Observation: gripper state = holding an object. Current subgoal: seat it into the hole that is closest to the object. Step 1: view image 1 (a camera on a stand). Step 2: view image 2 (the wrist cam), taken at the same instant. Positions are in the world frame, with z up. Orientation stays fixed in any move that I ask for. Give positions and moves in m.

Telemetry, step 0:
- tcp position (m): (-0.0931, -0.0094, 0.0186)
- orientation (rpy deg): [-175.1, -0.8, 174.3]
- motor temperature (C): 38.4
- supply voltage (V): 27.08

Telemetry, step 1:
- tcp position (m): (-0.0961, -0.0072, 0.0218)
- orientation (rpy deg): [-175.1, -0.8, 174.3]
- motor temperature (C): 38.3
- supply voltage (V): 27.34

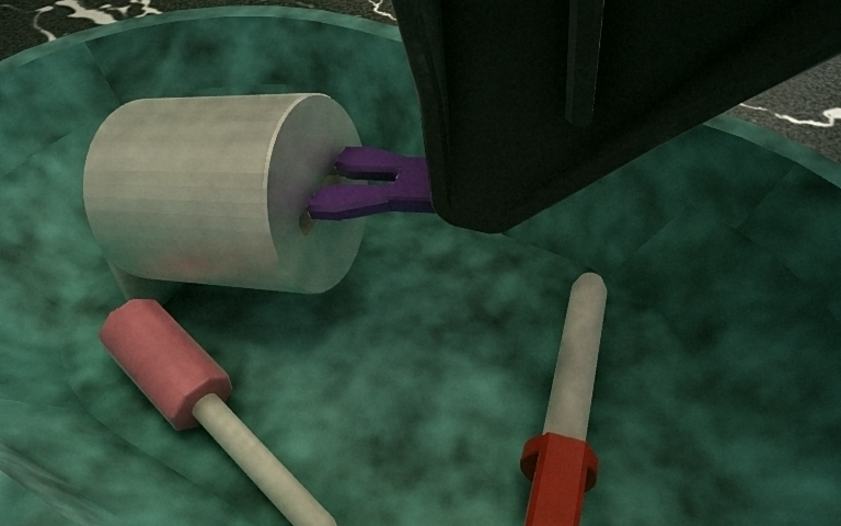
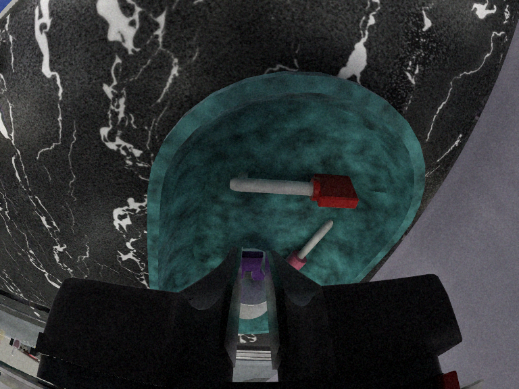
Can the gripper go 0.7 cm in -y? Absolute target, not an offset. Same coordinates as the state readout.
(-0.0961, -0.0142, 0.0218)
